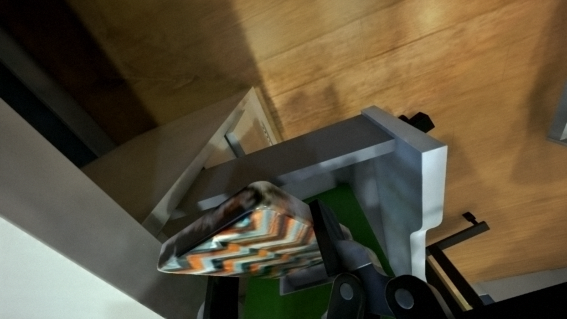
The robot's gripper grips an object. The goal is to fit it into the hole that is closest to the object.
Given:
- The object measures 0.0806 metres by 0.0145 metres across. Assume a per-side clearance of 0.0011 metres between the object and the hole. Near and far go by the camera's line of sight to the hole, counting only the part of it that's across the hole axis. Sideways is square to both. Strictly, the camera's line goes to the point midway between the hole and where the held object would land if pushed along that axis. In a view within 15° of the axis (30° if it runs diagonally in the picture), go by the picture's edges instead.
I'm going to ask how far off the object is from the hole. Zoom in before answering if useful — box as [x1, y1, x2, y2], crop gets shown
[110, 9, 420, 319]
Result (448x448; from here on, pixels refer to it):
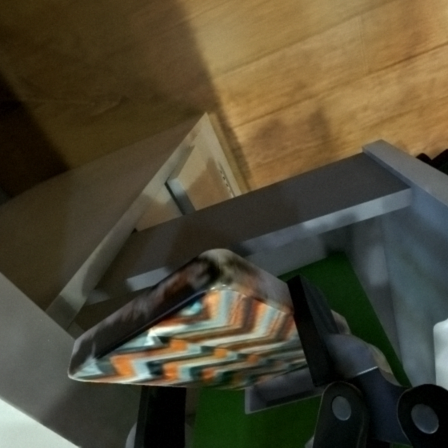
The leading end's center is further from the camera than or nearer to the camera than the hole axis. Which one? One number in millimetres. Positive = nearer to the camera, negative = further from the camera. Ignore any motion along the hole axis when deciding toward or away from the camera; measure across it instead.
-1
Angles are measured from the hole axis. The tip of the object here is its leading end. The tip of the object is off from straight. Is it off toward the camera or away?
away
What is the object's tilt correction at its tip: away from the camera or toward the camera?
The tip needs 12° toward the camera.
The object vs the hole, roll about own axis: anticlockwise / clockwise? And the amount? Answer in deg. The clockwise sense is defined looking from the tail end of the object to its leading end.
0 degrees
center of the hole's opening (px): [307, 382]
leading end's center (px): [290, 356]
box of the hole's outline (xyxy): [249, 351, 378, 412]
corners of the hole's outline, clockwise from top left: [249, 384], [367, 351], [378, 379], [249, 412]
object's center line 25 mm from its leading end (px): [267, 350]
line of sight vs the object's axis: 30 degrees
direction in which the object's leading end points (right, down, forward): [0.60, 0.46, 0.65]
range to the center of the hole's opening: 20.0 cm
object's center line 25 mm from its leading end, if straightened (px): [272, 331]
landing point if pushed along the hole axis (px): [308, 379]
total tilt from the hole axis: 22 degrees
